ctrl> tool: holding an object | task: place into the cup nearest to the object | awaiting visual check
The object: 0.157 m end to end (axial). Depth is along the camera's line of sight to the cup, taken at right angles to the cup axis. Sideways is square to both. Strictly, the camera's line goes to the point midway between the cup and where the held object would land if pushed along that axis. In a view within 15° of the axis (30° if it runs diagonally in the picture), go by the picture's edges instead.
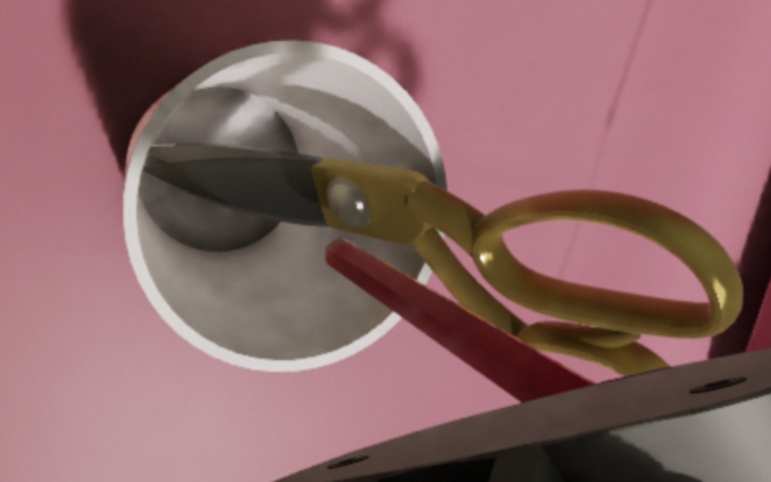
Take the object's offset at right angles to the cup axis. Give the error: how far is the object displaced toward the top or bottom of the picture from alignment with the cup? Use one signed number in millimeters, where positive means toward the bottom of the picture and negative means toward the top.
+3.4 mm
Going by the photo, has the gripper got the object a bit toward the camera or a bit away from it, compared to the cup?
A bit away from the camera, 16.3 mm.
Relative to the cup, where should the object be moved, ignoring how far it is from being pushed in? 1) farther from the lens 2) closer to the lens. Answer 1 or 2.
2
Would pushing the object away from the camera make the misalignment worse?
Yes
